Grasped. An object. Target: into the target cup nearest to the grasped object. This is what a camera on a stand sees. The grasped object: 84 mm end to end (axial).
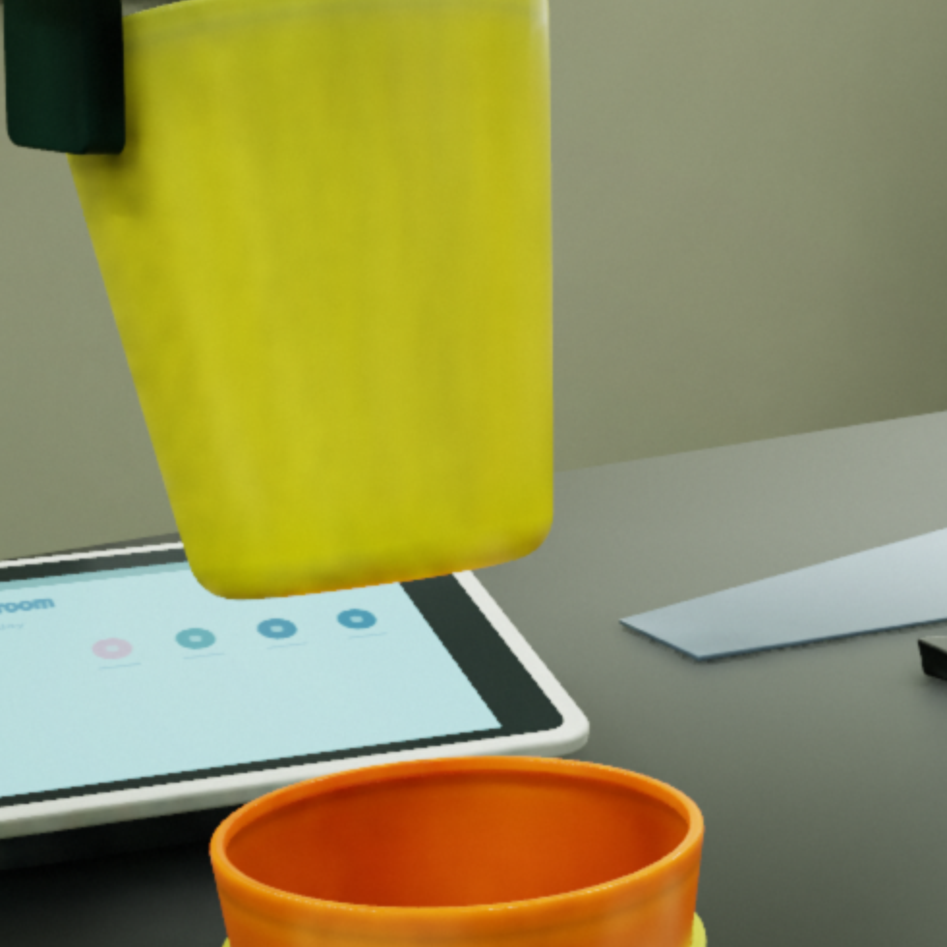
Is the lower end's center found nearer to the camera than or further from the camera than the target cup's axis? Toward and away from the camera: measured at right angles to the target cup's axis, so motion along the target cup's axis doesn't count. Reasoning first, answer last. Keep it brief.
Lower end at (377, 578), target cup at (457, 825)
Gap along the axis ≈ 38.3 mm
Pushed straight in, it lands at (391, 809)
Its miss has a component of 18.9 px further from the camera
Scale that way ≈ 1.92 px/mm
Offset = 18.9 / 1.92 = 9.8 mm
Answer: Further
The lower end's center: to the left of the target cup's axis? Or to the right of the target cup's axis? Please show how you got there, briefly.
Lower end at (377, 578), target cup at (457, 825)
Gap along the axis ≈ 38.3 mm
Pushed straight in, it lands at (391, 809)
Its miss has a component of 65.0 px to the left
Scale that way ≈ 6.26 px/mm
Offset = 65.0 / 6.26 = 10.4 mm
Answer: Left
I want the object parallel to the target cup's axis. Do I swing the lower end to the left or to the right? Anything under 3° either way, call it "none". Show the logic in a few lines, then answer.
Lower end at (377, 578)
50 mm back along its center line: (330, 258)
If it were straight, that would be at (358, 255)
The difference has a component of 29.7 px to the left
At about 6.55 px/mm, that's 29.7 / 6.55 = 4.5 mm
Its top leans asin(4.5 / 50) = 5° that way, so its lower end points to the right
Answer: Left
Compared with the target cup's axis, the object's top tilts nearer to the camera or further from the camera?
Further
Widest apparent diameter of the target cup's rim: 464 px
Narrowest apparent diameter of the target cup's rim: 146 px
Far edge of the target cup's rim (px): (450, 759)
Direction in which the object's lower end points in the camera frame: [0.14, 0.98, 0.12]
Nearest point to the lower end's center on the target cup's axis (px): (445, 587)
